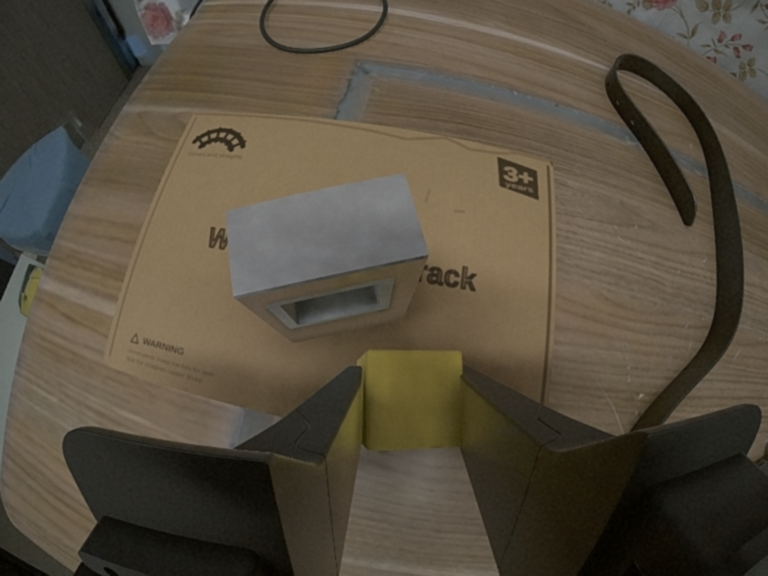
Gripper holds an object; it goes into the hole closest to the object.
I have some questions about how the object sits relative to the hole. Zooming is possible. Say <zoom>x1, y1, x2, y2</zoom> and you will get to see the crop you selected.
<zoom>180, 196, 560, 576</zoom>
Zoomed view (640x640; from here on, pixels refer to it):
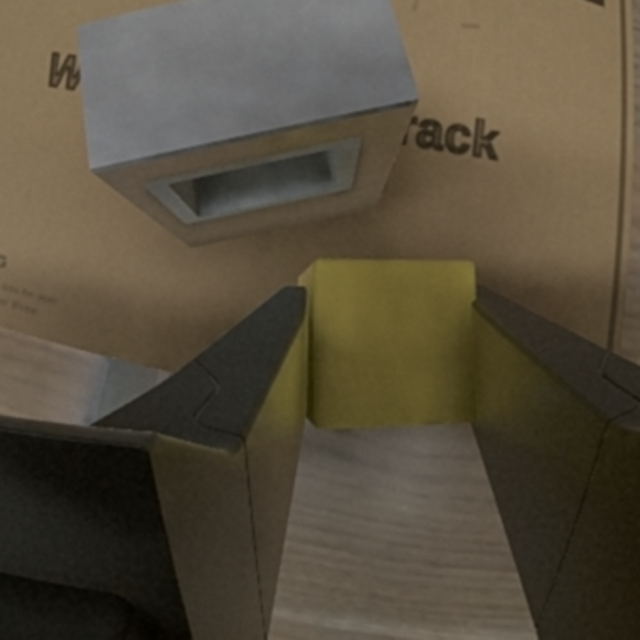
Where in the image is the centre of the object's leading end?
x=379, y=268
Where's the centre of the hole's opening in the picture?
x=260, y=186
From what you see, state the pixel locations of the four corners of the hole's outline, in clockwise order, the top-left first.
x=167, y=184, x=339, y=147, x=335, y=188, x=198, y=217
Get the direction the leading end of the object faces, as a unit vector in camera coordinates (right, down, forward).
[0.00, -0.96, 0.28]
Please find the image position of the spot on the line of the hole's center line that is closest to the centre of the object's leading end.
x=282, y=290
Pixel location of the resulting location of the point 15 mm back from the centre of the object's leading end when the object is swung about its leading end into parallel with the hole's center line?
x=400, y=354
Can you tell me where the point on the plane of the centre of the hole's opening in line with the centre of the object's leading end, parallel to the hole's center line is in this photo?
x=354, y=166
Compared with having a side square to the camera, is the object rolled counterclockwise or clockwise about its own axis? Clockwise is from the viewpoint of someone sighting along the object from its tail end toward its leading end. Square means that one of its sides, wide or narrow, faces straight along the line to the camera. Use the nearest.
Clockwise
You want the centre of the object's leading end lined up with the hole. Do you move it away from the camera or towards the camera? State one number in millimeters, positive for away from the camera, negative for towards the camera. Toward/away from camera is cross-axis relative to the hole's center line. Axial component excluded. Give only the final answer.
-0.7
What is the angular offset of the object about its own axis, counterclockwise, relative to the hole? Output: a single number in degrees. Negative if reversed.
-7
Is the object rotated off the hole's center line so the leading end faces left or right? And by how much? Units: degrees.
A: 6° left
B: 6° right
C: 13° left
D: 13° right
D
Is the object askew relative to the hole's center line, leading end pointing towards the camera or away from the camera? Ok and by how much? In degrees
1° away
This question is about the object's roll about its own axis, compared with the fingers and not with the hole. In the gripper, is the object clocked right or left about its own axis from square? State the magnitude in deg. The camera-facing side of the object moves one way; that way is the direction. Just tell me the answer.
8° right
